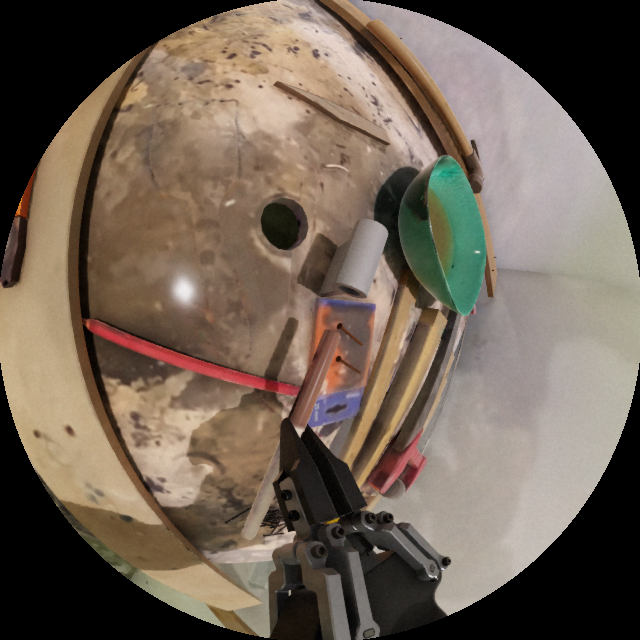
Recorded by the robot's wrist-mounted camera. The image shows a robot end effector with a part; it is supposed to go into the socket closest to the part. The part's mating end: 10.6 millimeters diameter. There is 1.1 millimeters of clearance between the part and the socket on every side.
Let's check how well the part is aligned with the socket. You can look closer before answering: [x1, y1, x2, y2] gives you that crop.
[240, 230, 400, 390]
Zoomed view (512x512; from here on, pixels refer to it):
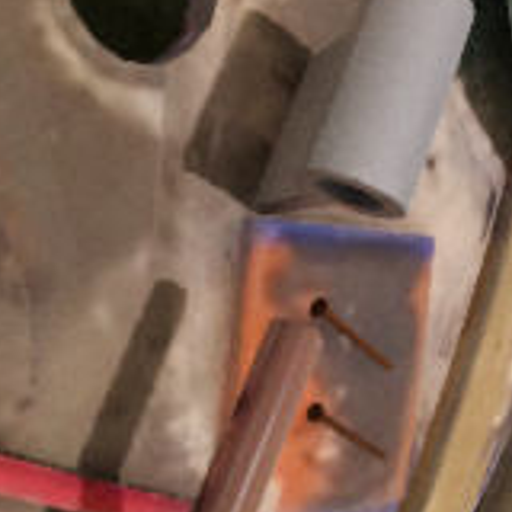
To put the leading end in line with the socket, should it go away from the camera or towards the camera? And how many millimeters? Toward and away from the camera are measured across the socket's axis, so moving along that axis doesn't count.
Unclear from this view: somewhere between 5 mm towards and 5 mm away. I'd look again from closer, or from another side.
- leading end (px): [298, 324]
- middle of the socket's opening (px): [349, 195]
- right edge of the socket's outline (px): [384, 208]
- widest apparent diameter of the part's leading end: 56 px
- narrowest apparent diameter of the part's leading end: 7 px
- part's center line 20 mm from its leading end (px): [255, 433]
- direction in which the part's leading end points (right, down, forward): [0.37, -0.92, 0.16]
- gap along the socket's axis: 25 mm
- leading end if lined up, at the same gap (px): [300, 325]
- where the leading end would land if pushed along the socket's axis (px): [347, 194]
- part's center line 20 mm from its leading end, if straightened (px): [256, 432]
